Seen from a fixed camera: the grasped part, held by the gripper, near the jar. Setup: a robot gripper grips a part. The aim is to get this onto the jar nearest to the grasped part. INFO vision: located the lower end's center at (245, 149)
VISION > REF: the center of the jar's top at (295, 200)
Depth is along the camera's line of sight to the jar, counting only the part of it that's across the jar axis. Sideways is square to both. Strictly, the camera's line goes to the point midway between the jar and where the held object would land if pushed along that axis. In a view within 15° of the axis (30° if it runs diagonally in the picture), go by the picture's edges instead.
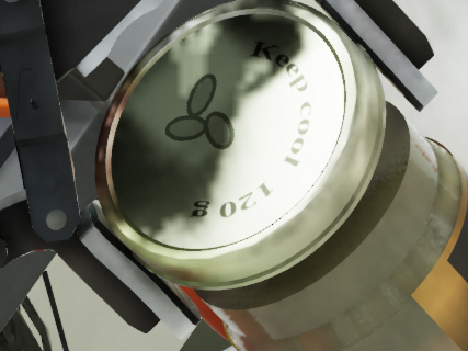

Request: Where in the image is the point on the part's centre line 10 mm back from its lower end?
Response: (226, 130)
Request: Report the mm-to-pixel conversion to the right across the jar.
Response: 4.1
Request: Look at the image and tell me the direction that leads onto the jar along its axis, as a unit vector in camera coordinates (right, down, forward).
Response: [0.61, 0.63, 0.48]
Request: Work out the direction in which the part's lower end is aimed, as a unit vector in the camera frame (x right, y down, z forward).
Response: [0.51, 0.45, 0.74]
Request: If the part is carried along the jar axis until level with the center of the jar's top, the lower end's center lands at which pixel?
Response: (295, 202)
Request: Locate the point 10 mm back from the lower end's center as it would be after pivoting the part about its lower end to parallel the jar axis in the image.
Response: (221, 123)
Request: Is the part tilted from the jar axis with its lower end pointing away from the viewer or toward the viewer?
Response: Away
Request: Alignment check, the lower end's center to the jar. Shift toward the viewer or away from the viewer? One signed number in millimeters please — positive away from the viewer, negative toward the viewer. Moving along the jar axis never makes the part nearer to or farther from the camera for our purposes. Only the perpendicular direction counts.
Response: +1
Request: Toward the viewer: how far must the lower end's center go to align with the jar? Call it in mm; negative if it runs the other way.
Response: -1
